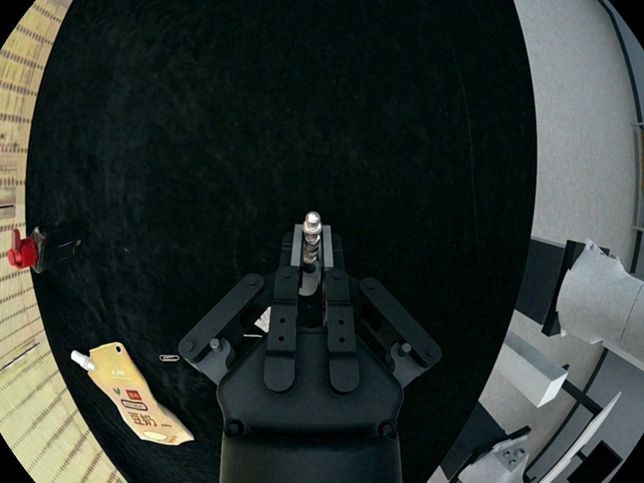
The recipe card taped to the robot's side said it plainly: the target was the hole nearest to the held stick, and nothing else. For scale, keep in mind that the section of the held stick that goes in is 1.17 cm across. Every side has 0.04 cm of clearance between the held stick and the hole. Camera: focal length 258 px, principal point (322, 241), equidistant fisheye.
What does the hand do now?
Tilt the held stick's rear end 2.0° to the right and 25.0° away from the viewer, pivoting on its leading end. Shift the held stick 0.9 mm to the right and 5.3 mm toward the viewer. Then slide it straight in.
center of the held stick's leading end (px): (309, 258)
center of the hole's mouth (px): (309, 267)
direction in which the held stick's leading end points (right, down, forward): [-0.07, 0.35, 0.94]
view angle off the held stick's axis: 16.7°
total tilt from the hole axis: 25.1°
